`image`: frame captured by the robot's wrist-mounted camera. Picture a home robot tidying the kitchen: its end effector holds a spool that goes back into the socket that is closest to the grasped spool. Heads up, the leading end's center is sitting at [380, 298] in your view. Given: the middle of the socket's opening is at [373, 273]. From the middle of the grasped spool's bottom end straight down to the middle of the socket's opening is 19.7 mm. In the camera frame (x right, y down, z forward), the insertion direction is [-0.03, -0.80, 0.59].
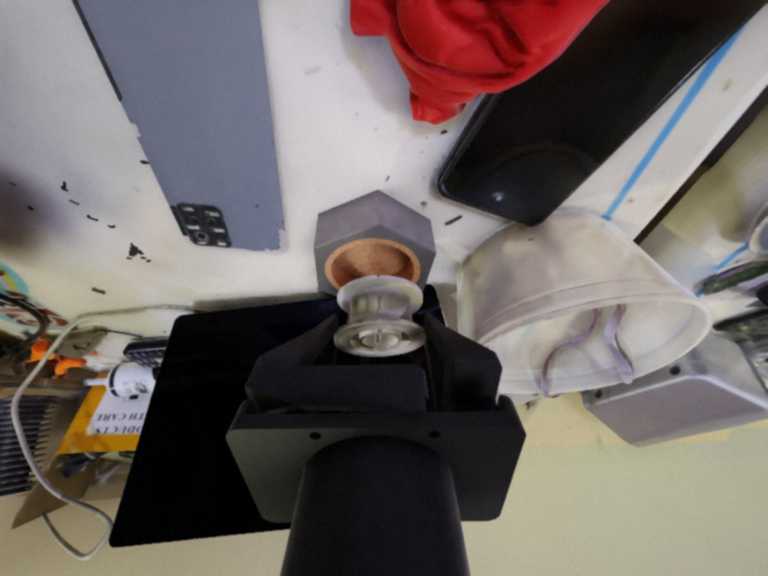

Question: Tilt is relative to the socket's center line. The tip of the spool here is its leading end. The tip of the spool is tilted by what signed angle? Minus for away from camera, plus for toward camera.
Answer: +5°
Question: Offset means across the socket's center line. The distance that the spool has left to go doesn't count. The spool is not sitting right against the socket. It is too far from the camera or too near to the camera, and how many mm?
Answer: Too far from the camera, by 3 mm.
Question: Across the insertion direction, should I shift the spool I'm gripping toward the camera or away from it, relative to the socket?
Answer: I should shift it toward the camera.
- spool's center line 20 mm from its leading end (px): [380, 326]
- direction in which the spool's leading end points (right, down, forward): [-0.01, -0.85, 0.52]
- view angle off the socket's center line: 51°
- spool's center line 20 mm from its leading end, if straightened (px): [381, 324]
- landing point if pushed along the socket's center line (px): [379, 275]
